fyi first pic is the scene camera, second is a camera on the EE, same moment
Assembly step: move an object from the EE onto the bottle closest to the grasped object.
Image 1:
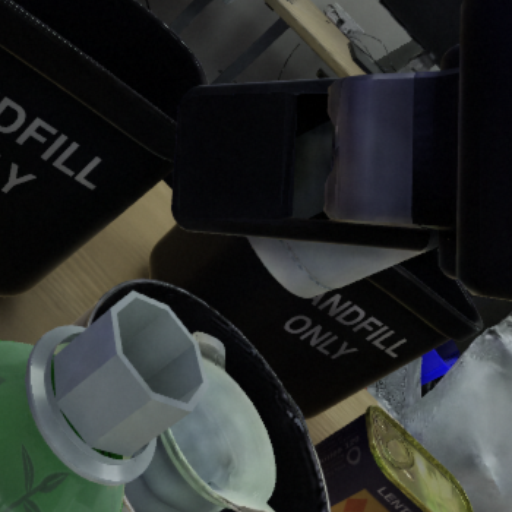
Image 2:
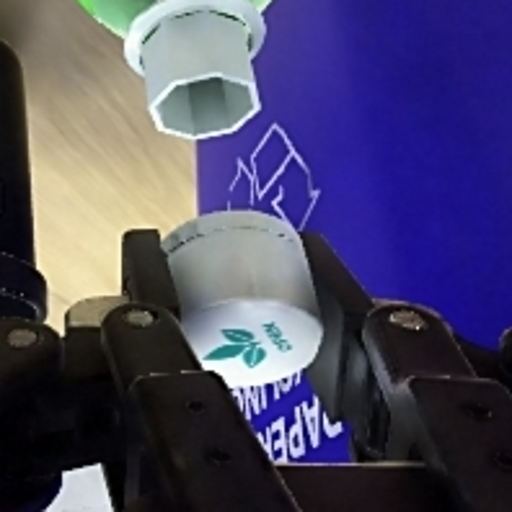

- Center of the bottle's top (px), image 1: (160, 347)
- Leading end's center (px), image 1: (273, 213)
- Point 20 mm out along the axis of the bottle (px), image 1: (237, 287)
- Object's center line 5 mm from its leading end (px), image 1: (298, 201)
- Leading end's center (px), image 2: (226, 258)
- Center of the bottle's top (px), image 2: (204, 107)
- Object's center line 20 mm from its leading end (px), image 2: (242, 344)
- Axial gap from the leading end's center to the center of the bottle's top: 33.4 mm
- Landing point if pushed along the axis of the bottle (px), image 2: (205, 123)
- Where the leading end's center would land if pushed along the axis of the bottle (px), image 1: (142, 320)
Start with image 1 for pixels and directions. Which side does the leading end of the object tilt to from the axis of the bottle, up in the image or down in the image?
Up
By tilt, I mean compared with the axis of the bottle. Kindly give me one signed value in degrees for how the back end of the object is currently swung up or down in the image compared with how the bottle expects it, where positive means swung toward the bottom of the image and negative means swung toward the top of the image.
+13°
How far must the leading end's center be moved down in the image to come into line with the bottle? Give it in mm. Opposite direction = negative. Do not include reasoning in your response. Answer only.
5.9
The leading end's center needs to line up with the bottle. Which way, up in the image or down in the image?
Down
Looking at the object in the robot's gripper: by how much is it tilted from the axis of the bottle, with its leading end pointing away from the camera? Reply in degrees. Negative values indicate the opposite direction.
2
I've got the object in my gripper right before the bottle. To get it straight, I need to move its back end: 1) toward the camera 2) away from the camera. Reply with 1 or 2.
2
